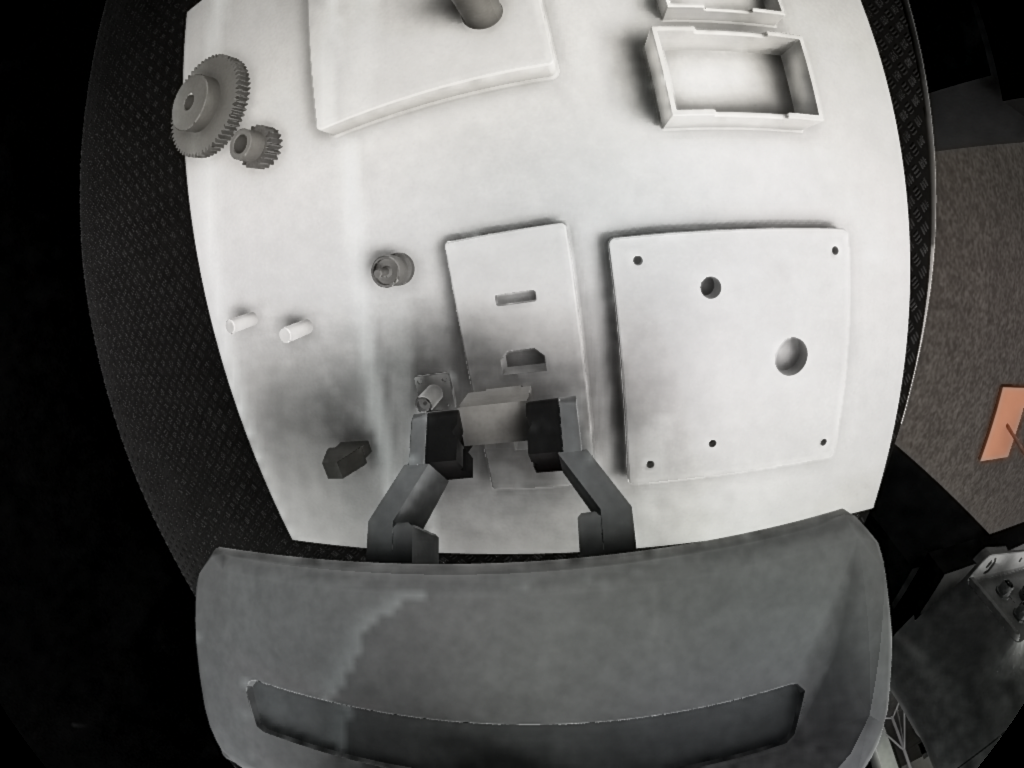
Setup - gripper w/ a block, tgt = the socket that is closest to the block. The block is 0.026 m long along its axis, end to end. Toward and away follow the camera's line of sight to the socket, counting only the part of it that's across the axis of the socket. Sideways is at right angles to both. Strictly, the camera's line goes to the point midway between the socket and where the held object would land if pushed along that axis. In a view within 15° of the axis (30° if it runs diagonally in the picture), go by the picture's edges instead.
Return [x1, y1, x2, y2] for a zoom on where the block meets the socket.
[430, 300, 590, 460]
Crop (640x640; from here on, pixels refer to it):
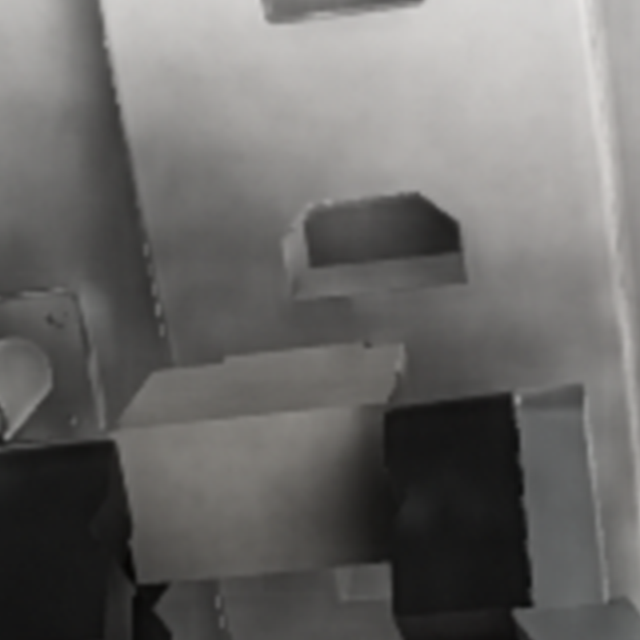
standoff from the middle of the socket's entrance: 30.9 mm
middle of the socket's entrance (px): x=371, y=246
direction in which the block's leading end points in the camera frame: [0.11, -0.26, 0.96]
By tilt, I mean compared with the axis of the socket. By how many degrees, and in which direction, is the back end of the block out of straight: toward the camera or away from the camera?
6°, toward the camera
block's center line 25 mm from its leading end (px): x=261, y=492
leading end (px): x=302, y=393
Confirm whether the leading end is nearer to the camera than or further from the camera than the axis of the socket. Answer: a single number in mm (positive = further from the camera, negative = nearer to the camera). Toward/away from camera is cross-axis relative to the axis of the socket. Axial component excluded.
4.7
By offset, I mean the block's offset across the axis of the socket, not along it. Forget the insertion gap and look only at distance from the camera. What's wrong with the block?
Too far from the camera.
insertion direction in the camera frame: [0.16, -0.34, 0.93]
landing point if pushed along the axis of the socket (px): x=353, y=284
